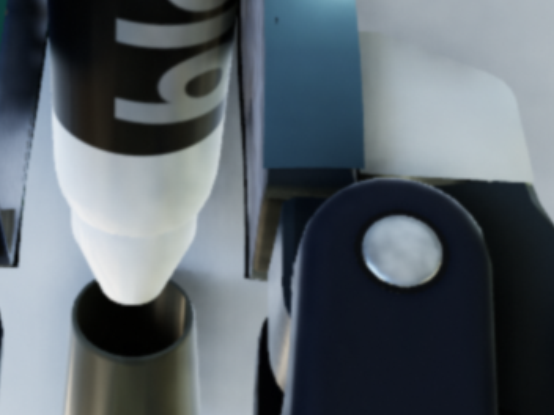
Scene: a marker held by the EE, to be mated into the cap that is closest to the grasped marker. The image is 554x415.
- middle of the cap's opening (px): [132, 312]
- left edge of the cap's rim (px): [75, 312]
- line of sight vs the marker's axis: 41 deg
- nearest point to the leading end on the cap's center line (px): [133, 266]
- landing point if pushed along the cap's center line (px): [131, 325]
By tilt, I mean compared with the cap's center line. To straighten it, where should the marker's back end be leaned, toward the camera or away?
It should be leaned away from the camera.
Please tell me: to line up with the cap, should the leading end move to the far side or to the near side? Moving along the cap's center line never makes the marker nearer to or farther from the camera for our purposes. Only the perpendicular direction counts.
far side
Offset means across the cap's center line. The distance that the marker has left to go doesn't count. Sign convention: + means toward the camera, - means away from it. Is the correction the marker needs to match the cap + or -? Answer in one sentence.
The correction is -.
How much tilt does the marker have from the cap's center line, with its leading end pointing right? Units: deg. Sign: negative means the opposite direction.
-1
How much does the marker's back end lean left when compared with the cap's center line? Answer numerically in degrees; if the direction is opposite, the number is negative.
-1
